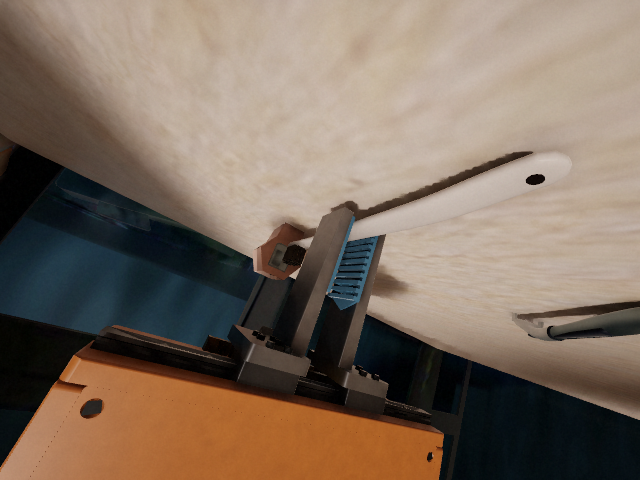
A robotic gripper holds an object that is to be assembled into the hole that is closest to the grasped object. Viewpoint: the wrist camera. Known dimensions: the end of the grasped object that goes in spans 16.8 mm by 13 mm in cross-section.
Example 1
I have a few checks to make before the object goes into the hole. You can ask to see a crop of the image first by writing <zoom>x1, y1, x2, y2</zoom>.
<zoom>220, 220, 320, 320</zoom>
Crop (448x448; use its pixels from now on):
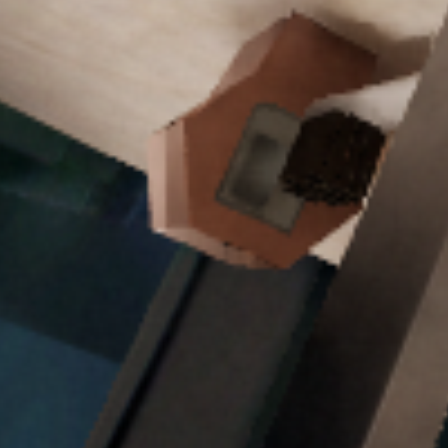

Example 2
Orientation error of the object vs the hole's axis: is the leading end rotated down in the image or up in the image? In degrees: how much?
Down, 1 degree

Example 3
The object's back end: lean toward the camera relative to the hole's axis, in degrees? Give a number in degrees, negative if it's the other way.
-7

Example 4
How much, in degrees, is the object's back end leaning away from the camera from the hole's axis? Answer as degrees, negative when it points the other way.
+7

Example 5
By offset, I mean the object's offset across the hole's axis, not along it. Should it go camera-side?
Yes.

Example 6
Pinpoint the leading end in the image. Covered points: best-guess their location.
(310, 158)

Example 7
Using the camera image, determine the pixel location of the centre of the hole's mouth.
(275, 166)

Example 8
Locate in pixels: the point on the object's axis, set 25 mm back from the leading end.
(370, 142)

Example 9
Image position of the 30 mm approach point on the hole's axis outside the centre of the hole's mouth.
(319, 156)

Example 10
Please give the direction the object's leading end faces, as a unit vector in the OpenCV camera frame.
[-0.51, 0.16, 0.84]

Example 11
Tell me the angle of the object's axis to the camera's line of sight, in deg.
24 degrees

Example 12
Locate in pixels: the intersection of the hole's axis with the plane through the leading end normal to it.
(303, 160)

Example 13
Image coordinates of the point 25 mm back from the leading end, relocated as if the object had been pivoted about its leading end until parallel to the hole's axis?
(354, 148)

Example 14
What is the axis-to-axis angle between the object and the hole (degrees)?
7 degrees
